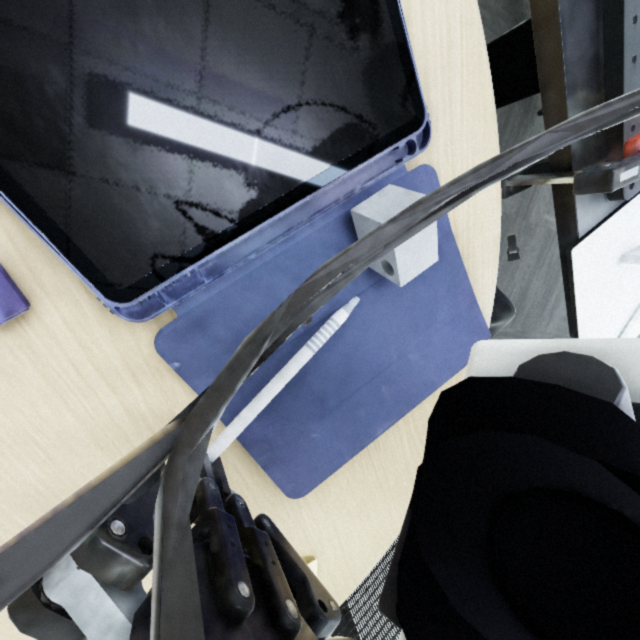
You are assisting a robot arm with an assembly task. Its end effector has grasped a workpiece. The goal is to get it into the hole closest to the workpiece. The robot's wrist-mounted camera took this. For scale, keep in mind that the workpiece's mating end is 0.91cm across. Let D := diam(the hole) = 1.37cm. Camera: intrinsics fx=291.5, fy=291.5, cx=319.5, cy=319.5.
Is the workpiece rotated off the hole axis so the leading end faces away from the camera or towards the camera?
Away
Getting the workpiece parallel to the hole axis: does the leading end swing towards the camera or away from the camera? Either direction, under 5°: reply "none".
none
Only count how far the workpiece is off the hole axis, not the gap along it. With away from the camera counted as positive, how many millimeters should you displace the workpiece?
-2.6 mm
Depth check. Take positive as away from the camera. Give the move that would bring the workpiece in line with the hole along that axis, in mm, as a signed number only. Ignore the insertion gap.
-2.6
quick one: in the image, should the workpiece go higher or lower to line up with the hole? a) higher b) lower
a
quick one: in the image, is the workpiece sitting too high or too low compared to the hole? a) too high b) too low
b
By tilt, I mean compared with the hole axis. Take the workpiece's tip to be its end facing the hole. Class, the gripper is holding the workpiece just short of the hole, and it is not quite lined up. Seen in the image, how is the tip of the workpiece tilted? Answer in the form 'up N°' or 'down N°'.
up 11°
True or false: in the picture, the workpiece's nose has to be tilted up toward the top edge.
False
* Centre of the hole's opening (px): [387, 267]
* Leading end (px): [358, 297]
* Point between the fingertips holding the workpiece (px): [197, 461]
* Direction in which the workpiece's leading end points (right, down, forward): [0.68, -0.71, 0.18]
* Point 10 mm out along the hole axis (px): [376, 275]
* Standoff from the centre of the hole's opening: 29.3 mm
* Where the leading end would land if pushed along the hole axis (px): [390, 274]
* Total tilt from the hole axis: 11°
